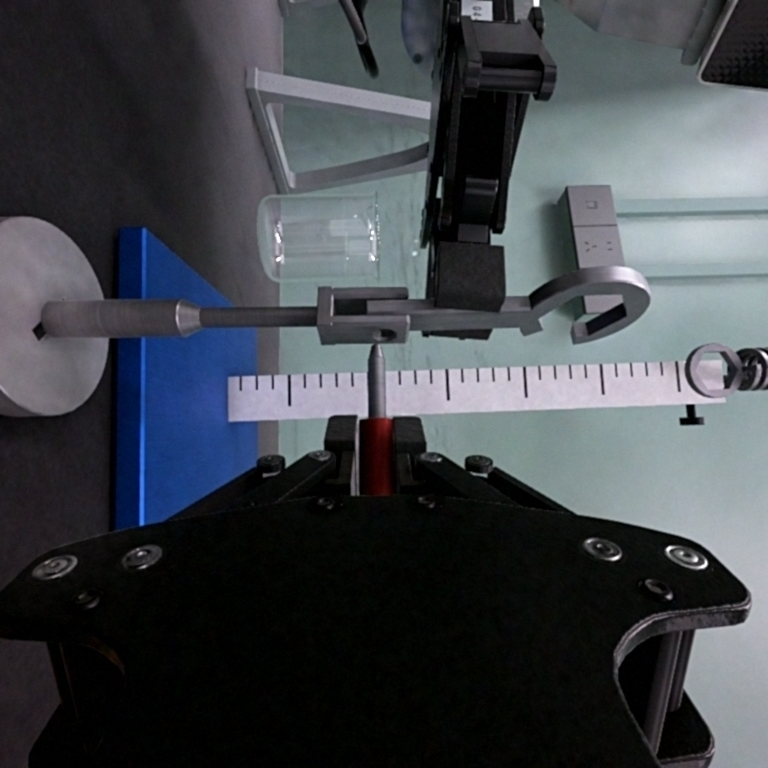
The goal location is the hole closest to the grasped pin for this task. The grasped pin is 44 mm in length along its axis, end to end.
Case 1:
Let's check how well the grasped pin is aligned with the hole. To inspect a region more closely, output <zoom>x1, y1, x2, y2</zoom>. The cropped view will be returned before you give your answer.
<zoom>310, 290, 460, 440</zoom>
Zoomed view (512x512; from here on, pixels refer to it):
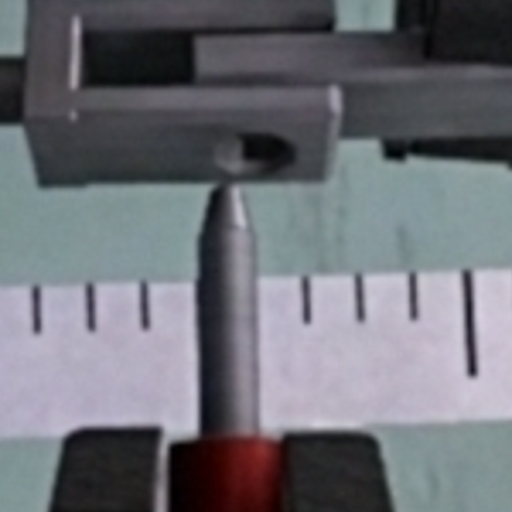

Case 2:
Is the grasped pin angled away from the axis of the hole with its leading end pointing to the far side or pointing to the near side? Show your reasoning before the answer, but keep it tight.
If it were straight, the grasped pin would be seen about 61° from end-on
It's seen about 71° from end-on
Its back end leans 71 - 61 = 10° to the far side, so its leading end points to the near side
=> Near side
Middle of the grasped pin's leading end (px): [226, 187]
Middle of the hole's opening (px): [255, 153]
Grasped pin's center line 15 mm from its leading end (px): [228, 363]
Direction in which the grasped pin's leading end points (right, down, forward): [-0.02, -0.97, 0.24]
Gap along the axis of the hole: 3.3 mm
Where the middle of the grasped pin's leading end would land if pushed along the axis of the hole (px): [225, 153]
